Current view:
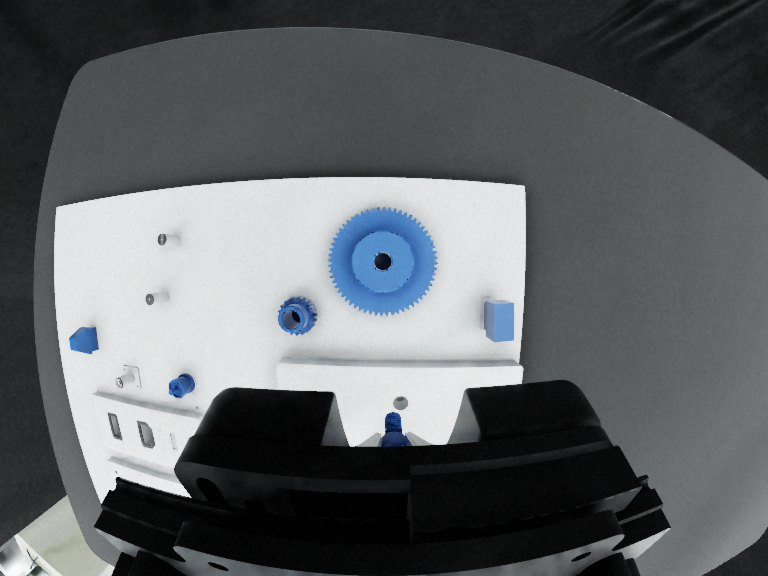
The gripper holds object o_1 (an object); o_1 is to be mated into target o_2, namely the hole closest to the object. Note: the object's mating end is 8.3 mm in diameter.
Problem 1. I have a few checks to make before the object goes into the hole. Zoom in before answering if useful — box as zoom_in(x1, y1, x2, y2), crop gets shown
zoom_in(340, 380, 440, 480)
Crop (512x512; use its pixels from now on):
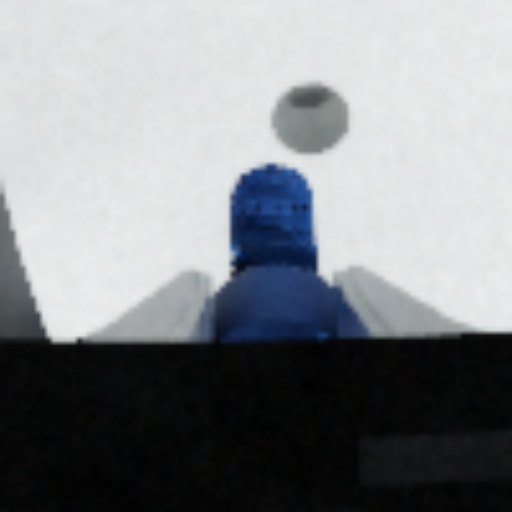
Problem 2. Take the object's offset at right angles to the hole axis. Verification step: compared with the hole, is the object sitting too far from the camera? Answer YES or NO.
NO
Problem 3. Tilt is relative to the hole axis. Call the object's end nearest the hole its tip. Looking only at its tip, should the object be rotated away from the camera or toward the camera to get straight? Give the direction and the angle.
Away from the camera, 9.4°
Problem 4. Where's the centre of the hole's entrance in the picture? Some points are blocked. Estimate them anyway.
(310, 119)
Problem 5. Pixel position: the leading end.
(270, 193)
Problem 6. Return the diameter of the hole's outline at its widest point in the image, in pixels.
78 px
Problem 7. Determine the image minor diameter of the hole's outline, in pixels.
69 px
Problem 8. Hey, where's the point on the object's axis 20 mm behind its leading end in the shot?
(275, 314)
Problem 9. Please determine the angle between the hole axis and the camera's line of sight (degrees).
23.2°
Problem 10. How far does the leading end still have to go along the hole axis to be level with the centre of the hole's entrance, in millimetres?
26.6 mm
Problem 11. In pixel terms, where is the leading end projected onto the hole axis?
(321, 219)
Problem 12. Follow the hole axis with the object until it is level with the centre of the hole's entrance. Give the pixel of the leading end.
(266, 96)
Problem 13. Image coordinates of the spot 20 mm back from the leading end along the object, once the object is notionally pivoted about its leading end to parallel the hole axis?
(274, 285)
